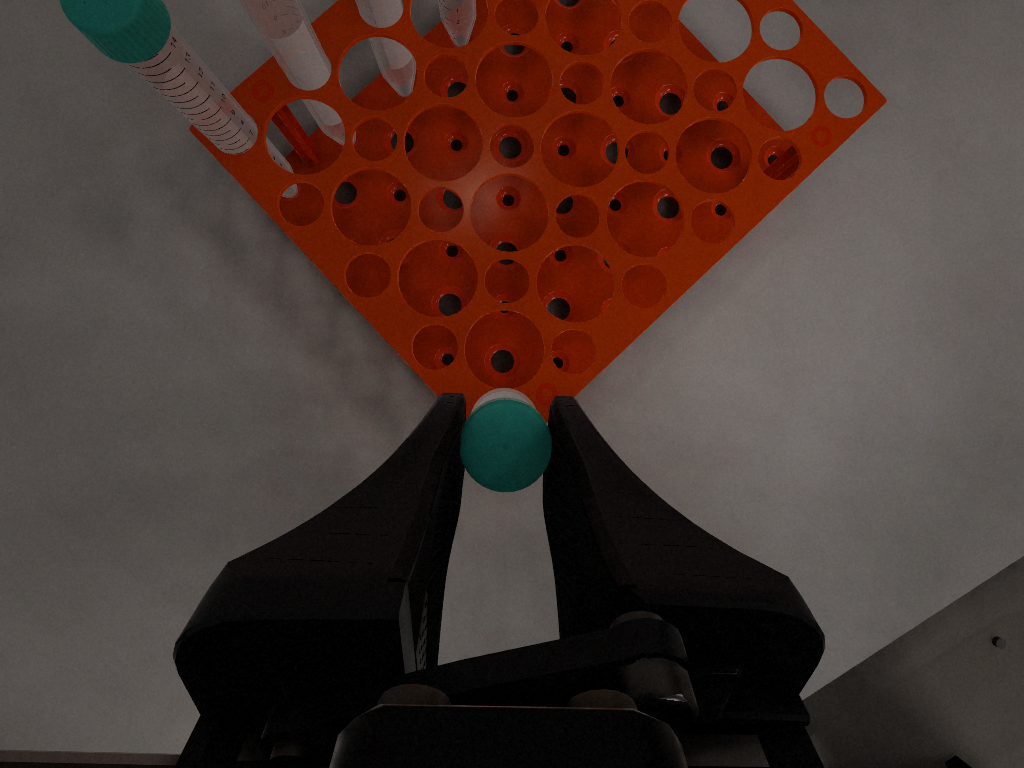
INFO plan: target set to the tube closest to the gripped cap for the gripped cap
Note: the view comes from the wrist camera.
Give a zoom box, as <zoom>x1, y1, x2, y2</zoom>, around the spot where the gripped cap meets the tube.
<zoom>390, 360, 580, 550</zoom>
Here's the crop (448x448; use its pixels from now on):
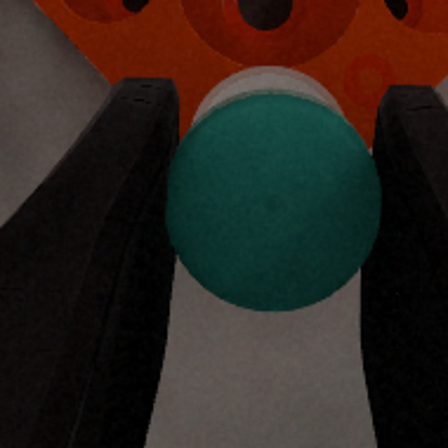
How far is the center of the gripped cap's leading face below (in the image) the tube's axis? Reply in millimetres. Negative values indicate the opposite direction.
5
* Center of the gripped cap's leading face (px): (272, 193)
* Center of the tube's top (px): (269, 147)
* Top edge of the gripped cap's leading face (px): (272, 88)
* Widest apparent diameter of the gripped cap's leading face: 212 px
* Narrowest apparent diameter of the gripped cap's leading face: 209 px
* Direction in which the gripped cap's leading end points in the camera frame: [-0.02, 0.03, 1.00]
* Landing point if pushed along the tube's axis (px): (271, 191)
